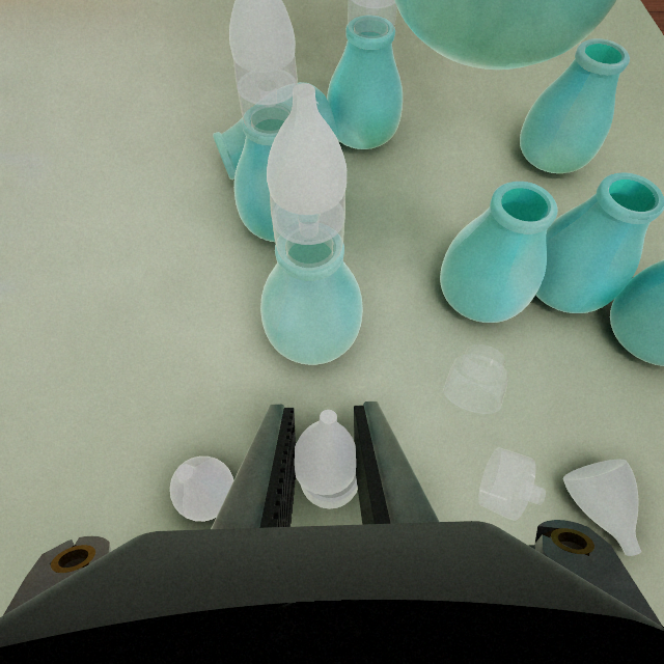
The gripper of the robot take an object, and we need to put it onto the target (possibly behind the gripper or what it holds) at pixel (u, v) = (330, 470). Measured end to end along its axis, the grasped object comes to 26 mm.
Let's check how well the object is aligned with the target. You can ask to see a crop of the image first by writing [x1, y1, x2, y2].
[270, 360, 430, 520]
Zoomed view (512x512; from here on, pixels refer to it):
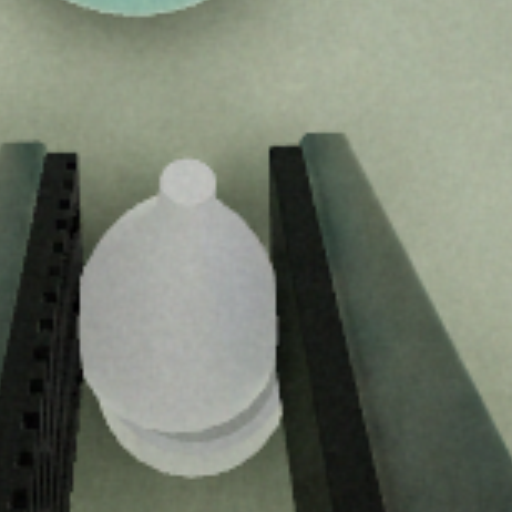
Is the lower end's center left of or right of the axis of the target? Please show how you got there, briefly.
Lower end at [176, 336], target at [194, 352]
Gap along the axis ≈ 4.7 mm
Pushed straight on, it lands at [176, 347]
Its miss has a component of 17.7 px left
Scale that way ≈ 10.17 px/mm
Offset = 17.7 / 10.17 = 1.7 mm
Answer: Left
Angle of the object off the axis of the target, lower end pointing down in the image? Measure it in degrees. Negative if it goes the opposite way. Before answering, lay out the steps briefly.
Lower end at [176, 336]
20 mm back along its center line: [186, 221]
If it were straight, that would be at [177, 279]
The difference has a component of 60.9 px up in the image
At about 11.54 px/mm, that's 60.9 / 11.54 = 5.3 mm
Its back end leans asin(5.3 / 20) = 15° that way, so its lower end points down in the image
Answer: 15
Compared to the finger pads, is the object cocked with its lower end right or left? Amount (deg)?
3° left
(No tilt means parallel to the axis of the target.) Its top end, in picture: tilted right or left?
right
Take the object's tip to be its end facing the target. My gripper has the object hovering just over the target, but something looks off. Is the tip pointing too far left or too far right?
Too far left.
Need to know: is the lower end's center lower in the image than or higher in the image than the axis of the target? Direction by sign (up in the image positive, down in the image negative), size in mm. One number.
0.5
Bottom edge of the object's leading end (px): [177, 434]
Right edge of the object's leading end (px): [279, 338]
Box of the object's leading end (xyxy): [73, 246, 279, 434]
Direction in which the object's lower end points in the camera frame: [-0.05, 0.70, 0.71]
